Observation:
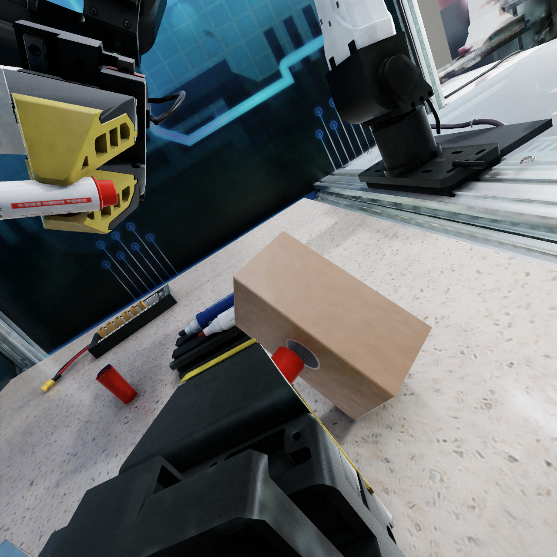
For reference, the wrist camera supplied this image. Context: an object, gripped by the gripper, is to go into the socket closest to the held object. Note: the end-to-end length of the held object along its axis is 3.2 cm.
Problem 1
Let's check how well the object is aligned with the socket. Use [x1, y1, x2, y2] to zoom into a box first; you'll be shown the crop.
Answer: [250, 290, 350, 390]
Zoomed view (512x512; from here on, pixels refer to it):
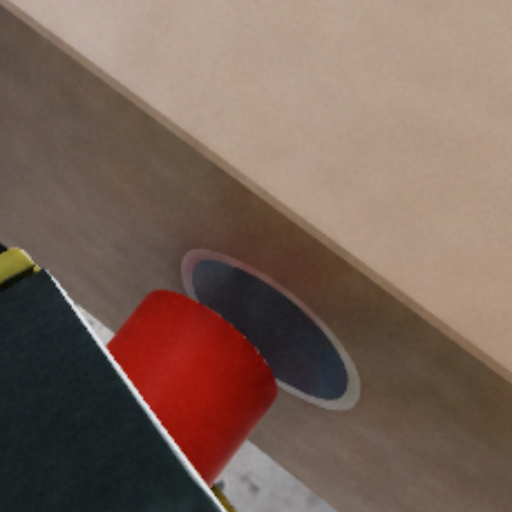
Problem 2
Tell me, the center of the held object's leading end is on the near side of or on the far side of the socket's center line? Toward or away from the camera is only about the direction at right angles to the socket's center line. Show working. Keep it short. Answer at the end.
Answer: Leading end at [211, 346], socket at [268, 330]
Gap along the axis ≈ 3.8 mm
Pushed straight in, it lands at [234, 316]
Its miss has a component of 10.9 px to the far side
Scale that way ≈ 3.94 px/mm
Offset = 10.9 / 3.94 = 2.8 mm
So: far side
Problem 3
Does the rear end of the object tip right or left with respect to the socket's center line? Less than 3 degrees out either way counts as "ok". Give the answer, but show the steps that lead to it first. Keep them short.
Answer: Leading end at [211, 346]
10 mm back along its center line: [148, 427]
If it were straight, that would be at [146, 426]
The difference has a component of 1.6 px right
At about 11.06 px/mm, that's 1.6 / 11.06 = 0.1 mm
Its rear end leans asin(0.1 / 10) = 1° that way, so its leading end points left
So: ok
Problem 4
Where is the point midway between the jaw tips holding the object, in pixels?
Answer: [105, 417]
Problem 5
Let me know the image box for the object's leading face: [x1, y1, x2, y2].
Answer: [146, 288, 279, 403]
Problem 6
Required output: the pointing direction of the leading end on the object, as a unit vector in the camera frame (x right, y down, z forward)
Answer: [0.60, -0.62, 0.50]
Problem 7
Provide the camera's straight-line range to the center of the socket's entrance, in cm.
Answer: 15.6 cm
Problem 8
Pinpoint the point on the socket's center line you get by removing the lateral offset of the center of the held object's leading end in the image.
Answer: [244, 360]
